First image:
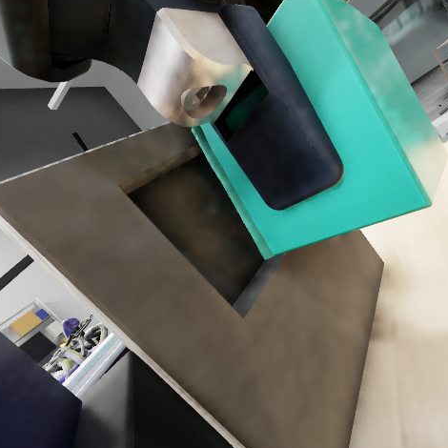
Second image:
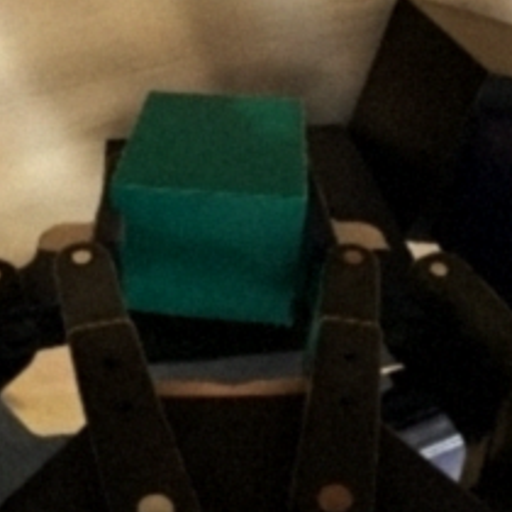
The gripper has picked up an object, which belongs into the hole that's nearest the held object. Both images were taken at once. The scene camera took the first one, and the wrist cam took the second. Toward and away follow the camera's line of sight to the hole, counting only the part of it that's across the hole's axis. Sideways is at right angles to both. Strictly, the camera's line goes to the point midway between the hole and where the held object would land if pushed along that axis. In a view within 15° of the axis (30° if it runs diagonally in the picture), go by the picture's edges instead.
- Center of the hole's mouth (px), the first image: [237, 207]
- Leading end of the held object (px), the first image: [270, 178]
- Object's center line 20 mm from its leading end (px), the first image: [311, 149]
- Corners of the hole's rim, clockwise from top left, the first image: [117, 184], [233, 126], [306, 221], [242, 321]
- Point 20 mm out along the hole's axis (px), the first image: [279, 179]
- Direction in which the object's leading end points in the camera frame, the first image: [-0.61, 0.33, 0.72]
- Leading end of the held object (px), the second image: [216, 264]
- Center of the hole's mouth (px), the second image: [281, 262]
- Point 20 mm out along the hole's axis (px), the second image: [286, 214]
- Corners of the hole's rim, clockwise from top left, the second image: [196, 219], [334, 207], [377, 309], [212, 330]
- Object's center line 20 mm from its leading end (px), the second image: [217, 214]
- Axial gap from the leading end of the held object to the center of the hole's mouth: 1.7 mm
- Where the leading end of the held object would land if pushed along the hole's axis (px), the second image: [216, 268]
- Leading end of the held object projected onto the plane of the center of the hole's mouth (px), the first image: [267, 180]
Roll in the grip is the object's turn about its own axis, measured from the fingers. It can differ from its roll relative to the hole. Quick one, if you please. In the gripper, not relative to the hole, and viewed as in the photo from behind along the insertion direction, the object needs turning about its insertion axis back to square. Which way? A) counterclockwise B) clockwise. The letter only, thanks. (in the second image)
A
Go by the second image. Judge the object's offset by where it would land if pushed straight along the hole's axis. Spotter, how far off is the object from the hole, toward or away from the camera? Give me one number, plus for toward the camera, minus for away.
+3.8 mm
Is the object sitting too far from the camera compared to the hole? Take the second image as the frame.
No
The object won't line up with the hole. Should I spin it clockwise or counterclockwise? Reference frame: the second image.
Spin it 13° counterclockwise.
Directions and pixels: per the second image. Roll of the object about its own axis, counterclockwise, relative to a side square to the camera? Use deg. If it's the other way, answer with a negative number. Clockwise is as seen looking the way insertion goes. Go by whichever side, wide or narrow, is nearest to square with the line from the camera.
-5
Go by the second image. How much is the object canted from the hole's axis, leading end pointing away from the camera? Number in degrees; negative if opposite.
0
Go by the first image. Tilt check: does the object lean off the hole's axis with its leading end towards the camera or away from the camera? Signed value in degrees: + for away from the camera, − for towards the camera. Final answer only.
1
